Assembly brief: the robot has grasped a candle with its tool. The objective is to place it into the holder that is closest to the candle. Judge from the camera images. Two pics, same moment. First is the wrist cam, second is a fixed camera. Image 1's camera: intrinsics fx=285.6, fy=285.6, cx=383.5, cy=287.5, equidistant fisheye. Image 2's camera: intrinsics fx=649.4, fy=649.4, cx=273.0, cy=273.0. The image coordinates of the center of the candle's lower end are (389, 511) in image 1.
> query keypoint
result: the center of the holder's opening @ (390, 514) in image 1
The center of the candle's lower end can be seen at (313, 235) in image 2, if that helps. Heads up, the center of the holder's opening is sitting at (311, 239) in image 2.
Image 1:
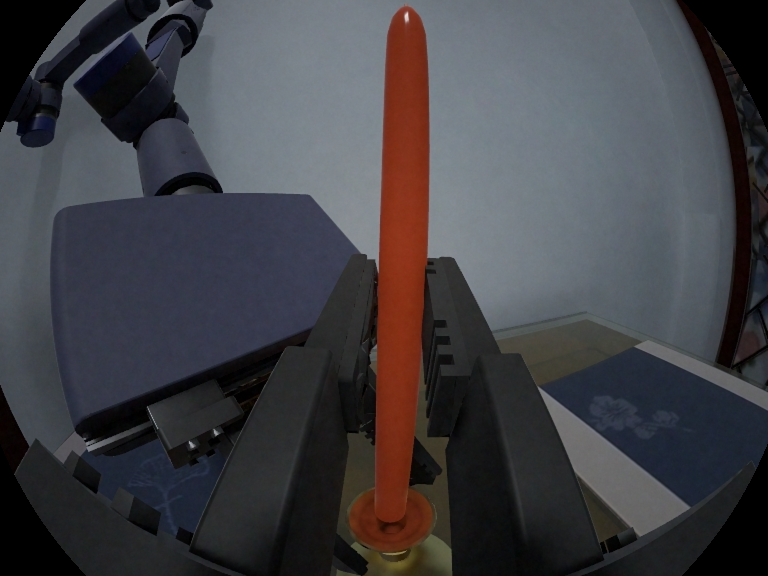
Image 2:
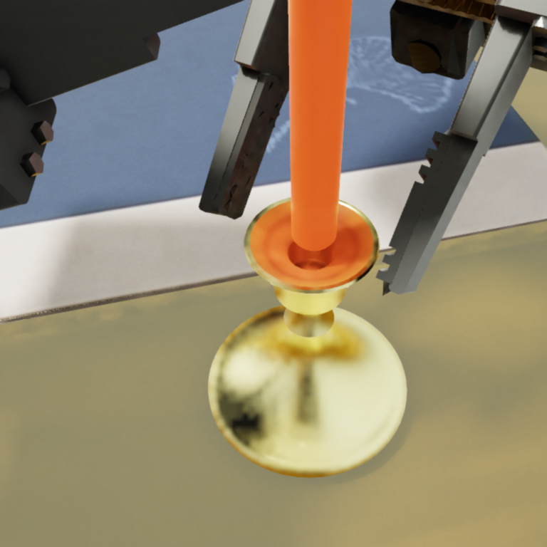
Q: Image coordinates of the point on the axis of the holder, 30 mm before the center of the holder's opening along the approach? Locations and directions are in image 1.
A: (385, 467)
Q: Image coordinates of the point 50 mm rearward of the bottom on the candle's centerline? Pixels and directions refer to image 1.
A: (396, 417)
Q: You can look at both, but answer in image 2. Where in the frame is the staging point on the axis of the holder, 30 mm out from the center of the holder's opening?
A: (314, 145)
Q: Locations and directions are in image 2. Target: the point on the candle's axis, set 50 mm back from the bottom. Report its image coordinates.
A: (318, 71)
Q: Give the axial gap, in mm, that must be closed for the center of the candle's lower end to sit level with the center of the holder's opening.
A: 1.4 mm
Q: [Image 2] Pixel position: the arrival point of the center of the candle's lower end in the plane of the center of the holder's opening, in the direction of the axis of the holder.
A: (313, 238)
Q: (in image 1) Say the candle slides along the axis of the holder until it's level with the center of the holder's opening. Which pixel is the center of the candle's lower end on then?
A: (390, 513)
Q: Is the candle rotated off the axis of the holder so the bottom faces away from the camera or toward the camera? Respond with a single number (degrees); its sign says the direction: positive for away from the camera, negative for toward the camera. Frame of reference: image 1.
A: +1.3
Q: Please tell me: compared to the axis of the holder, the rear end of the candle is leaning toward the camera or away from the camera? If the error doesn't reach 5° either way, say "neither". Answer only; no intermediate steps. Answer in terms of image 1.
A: neither
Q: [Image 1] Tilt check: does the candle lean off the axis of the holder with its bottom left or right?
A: left
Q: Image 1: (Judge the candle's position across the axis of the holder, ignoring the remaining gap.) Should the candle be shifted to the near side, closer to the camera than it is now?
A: Yes
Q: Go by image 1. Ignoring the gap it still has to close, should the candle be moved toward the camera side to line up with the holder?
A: Yes
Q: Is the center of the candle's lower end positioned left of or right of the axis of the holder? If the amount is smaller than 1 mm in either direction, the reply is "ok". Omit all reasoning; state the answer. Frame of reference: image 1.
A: ok
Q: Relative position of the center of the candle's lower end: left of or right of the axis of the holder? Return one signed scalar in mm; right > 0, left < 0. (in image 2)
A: +0.6
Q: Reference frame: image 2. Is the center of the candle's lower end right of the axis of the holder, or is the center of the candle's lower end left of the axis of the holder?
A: right
